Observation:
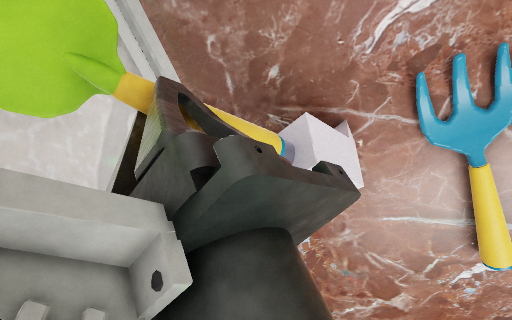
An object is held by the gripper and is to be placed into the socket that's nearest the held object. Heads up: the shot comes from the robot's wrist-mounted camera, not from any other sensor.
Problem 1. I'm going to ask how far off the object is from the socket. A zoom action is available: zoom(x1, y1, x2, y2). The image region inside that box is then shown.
zoom(170, 70, 350, 250)
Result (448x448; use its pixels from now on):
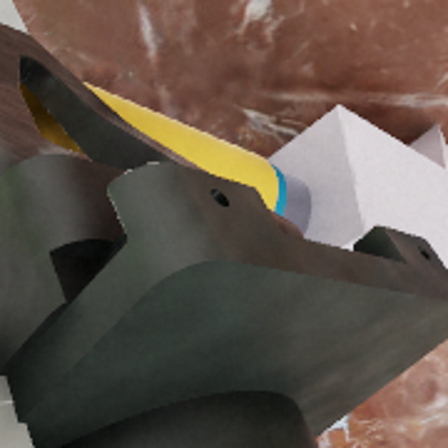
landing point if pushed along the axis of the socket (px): [282, 222]
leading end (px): [254, 210]
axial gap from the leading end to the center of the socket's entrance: 10.8 mm
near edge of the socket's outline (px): [304, 234]
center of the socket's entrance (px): [274, 220]
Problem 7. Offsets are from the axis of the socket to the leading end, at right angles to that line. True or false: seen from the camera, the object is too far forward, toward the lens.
True
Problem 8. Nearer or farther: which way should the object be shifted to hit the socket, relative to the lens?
Farther
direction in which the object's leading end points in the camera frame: [0.75, 0.32, 0.57]
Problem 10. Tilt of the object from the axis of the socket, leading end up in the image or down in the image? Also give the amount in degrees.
down, 0.4 deg
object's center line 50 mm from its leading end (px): [101, 139]
